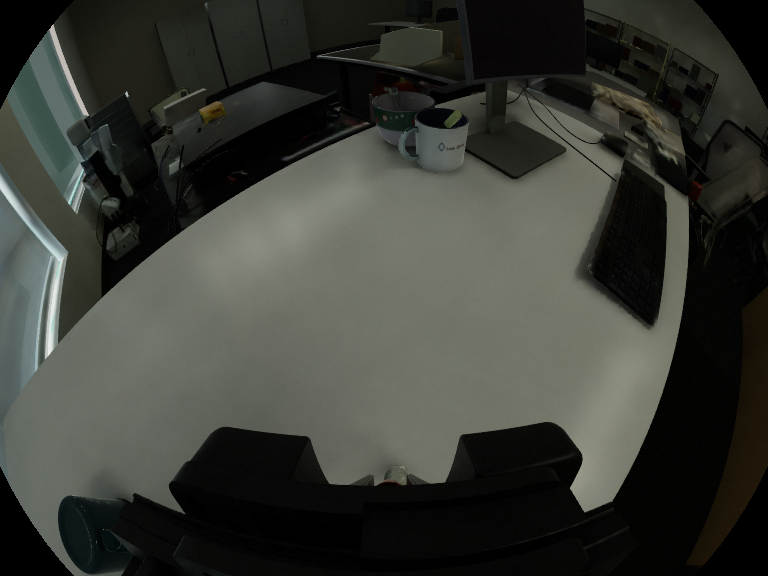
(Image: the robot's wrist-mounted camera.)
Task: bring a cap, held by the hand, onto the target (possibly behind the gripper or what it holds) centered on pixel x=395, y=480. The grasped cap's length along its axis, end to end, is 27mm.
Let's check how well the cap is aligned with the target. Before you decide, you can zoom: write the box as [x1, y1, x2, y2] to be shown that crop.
[340, 440, 440, 540]
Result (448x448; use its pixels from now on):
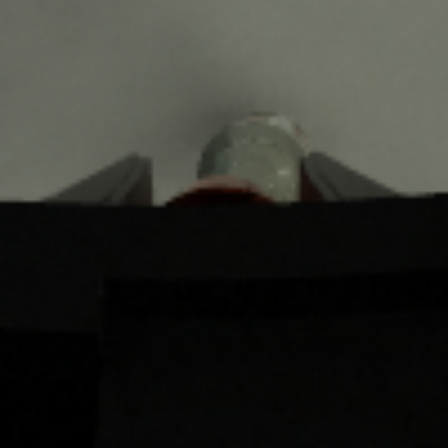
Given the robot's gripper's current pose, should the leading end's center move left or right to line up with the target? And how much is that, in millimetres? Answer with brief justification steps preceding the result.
Leading end at (226, 229), target at (250, 181)
Gap along the axis ≈ 22.9 mm
Pushed straight on, it lands at (229, 214)
Its miss has a component of 20.9 px left
Scale that way ≈ 7.2 px/mm
Offset = 20.9 / 7.2 = 2.9 mm
Final answer: 2.9 mm right
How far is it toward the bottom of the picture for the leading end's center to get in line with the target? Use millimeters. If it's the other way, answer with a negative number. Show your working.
Leading end at (226, 229), target at (250, 181)
Gap along the axis ≈ 22.9 mm
Pushed straight on, it lands at (229, 214)
Its miss has a component of 32.6 px toward the bottom of the picture
Scale that way ≈ 6.65 px/mm
Offset = 32.6 / 6.65 = 4.9 mm
Final answer: -4.9
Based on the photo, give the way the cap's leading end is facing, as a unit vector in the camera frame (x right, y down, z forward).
[0.08, 0.46, 0.88]
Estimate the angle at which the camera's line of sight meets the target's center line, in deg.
4
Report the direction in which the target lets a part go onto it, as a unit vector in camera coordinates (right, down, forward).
[0.04, 0.56, 0.83]
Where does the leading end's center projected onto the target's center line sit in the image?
(249, 192)
